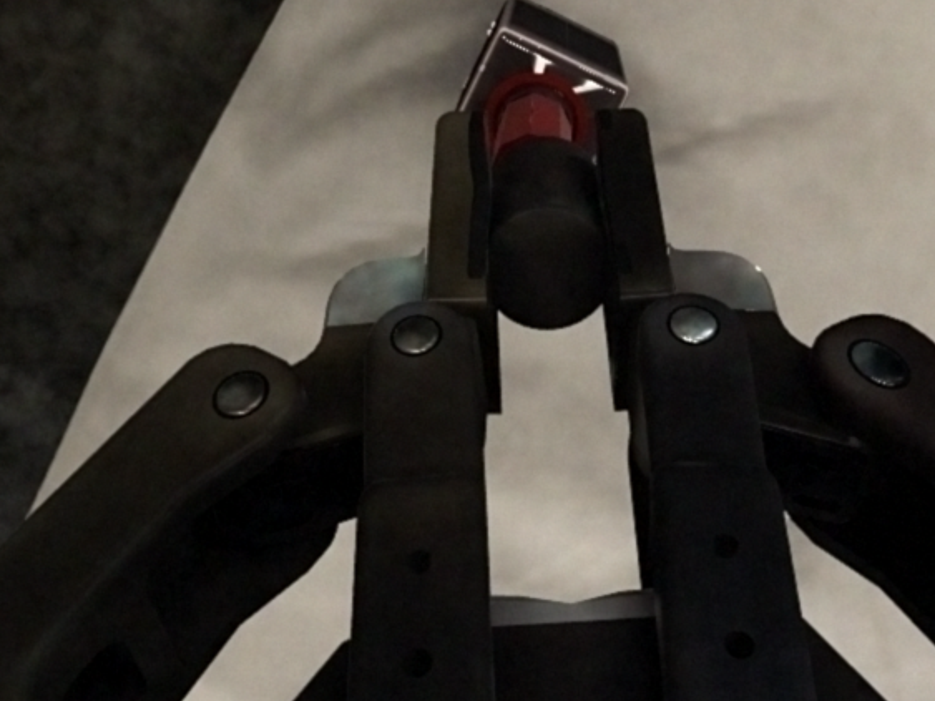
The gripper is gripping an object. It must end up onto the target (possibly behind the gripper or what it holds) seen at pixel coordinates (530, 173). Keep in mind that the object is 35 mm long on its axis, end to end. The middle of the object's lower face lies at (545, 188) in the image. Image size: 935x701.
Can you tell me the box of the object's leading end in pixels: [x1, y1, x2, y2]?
[490, 135, 600, 240]
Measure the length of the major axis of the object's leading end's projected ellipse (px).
111 px
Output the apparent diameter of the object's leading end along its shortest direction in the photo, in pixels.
105 px
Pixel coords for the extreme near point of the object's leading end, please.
(547, 135)
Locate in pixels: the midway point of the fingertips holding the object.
(541, 161)
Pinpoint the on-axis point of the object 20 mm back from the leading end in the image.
(546, 230)
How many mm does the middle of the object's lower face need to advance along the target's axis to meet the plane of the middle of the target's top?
1.7 mm
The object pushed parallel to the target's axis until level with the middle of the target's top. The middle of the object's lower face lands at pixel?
(545, 185)
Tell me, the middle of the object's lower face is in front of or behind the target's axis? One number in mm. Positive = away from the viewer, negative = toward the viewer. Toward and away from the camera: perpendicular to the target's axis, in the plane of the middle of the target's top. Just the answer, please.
1.8
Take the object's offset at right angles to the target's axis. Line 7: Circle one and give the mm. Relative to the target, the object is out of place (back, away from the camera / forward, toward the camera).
Back, away from the camera, 1.8 mm
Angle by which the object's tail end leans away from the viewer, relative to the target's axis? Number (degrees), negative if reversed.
-1
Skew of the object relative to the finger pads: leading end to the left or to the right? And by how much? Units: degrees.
Right, 2°
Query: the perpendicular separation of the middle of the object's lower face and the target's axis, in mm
3.0 mm
